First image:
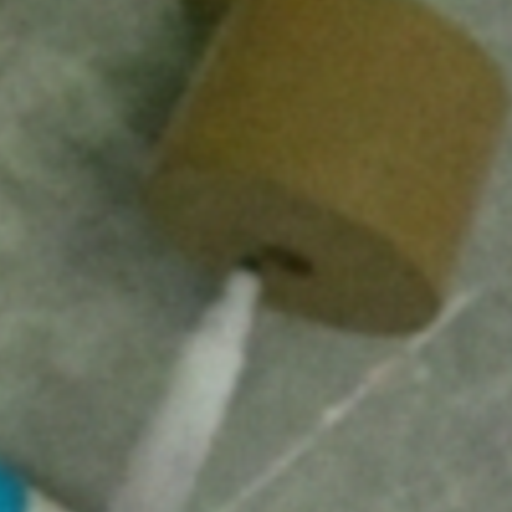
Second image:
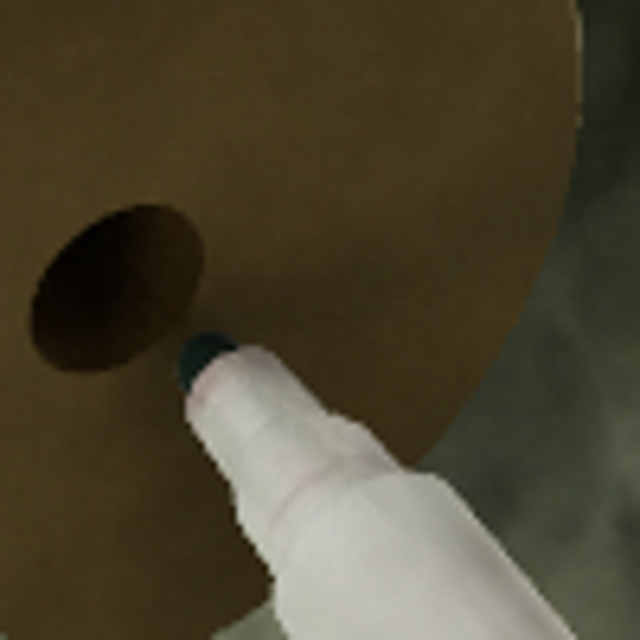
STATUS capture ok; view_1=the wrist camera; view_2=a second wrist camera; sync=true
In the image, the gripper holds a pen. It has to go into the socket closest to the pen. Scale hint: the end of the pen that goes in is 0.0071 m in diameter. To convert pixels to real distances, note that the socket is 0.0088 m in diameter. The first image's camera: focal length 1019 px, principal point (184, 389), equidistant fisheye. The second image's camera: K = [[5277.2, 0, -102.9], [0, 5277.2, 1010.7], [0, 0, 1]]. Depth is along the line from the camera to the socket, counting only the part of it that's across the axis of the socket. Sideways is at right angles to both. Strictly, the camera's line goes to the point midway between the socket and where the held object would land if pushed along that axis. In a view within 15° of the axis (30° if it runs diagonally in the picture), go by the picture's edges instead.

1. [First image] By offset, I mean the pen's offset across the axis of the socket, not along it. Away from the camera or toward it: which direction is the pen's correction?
Toward the camera.
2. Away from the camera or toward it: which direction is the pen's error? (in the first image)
Away from the camera.
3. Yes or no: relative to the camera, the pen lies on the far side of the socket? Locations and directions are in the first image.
Yes
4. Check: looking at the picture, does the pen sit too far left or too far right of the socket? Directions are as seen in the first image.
Too far left
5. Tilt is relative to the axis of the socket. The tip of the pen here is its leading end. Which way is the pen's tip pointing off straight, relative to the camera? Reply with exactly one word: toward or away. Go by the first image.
away
